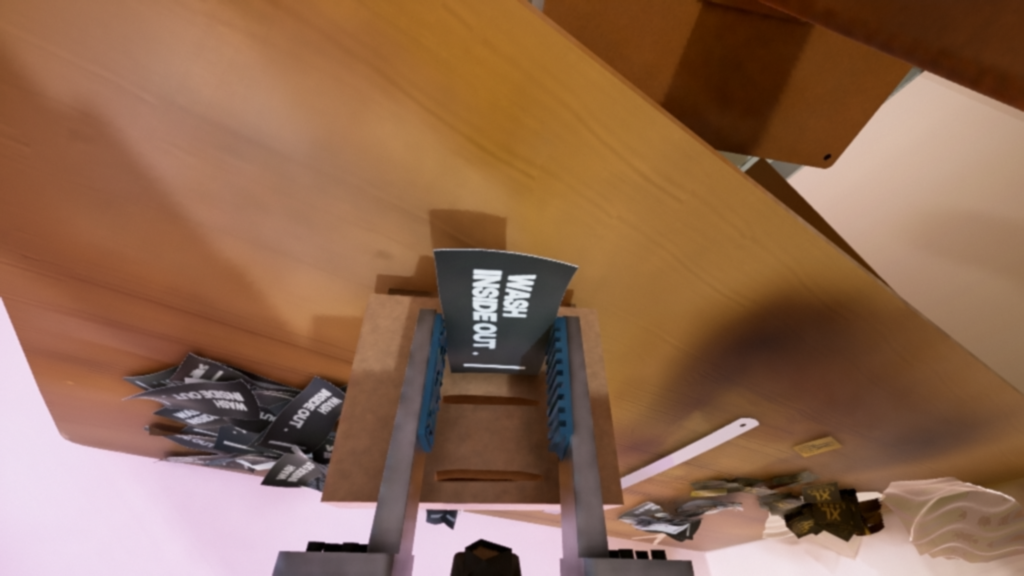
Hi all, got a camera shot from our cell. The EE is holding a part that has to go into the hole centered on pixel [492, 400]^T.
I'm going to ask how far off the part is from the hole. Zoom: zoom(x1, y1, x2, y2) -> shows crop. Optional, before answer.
zoom(320, 230, 580, 490)
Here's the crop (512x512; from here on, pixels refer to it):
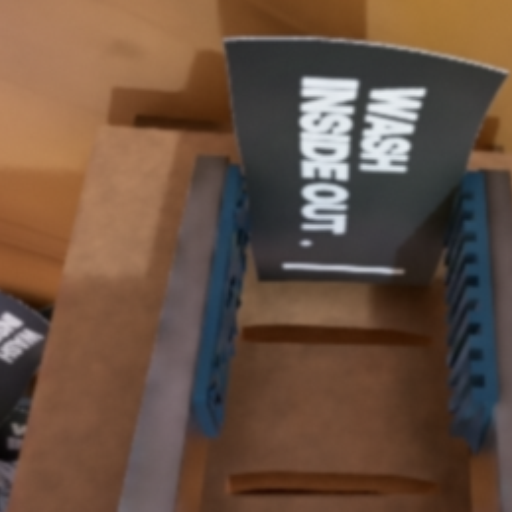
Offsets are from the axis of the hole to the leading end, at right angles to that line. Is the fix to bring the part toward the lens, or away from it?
Toward the lens, 11.4 mm.
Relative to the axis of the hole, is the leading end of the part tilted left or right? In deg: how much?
right, 4 degrees
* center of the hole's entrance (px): x=339, y=334
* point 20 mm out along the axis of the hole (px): x=348, y=304
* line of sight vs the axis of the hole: 18 degrees
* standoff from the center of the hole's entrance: 1.9 mm
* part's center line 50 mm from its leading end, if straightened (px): x=371, y=181
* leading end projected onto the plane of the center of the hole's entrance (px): x=343, y=285
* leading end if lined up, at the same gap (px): x=340, y=332
